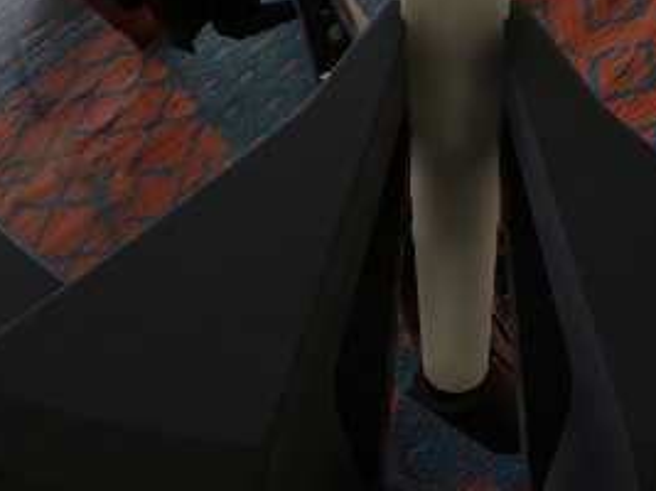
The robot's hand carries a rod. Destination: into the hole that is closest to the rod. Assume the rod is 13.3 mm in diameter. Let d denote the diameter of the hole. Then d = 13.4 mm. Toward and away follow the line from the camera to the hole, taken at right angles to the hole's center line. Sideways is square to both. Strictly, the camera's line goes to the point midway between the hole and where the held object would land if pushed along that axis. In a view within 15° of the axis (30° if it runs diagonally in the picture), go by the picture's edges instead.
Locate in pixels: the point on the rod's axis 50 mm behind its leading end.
(455, 240)
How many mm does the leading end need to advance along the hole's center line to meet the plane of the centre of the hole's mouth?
6.4 mm
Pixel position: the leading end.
(455, 365)
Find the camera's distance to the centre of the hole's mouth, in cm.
19.0 cm
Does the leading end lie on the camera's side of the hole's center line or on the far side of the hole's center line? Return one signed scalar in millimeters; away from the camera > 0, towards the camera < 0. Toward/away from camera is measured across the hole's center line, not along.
-2.8
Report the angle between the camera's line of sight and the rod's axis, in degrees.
25.4°
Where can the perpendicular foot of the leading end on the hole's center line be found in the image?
(441, 364)
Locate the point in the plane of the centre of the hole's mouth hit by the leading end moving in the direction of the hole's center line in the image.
(468, 375)
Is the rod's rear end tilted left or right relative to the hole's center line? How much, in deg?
right, 18.1°
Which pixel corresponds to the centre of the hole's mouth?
(453, 375)
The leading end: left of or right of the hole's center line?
right
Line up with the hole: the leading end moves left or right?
left
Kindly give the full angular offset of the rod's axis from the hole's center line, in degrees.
23.8°
